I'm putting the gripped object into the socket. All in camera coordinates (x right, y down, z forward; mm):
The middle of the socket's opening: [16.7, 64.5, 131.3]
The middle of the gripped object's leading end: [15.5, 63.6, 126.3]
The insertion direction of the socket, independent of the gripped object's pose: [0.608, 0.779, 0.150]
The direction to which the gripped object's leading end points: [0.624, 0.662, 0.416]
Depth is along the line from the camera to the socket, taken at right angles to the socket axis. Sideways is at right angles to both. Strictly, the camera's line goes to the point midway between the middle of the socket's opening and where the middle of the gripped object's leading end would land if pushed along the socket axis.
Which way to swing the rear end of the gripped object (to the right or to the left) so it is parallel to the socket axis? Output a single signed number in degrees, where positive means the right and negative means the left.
8

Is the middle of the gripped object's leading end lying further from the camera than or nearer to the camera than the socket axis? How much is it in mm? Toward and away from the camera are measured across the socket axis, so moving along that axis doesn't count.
Nearer, 5 mm

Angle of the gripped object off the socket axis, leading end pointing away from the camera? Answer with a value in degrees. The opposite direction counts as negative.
15
